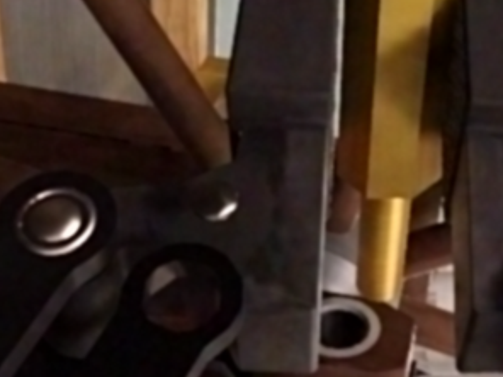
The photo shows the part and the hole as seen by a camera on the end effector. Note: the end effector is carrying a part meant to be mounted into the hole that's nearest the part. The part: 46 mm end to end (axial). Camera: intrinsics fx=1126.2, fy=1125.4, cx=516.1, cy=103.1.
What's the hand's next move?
Tilt the part's tail end 10° to the far side, pivoting on its leading end. Shift the part 4 mm left and 2 mm to the near side. Then slide it straight in.
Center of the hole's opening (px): (338,327)
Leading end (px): (377,287)
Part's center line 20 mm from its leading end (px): (388,162)
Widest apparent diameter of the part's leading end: 46 px
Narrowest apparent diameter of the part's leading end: 37 px
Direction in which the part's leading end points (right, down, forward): [-0.14, 0.72, 0.68]
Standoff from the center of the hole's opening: 4 mm
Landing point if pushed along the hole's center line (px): (375,317)
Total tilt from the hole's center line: 10°
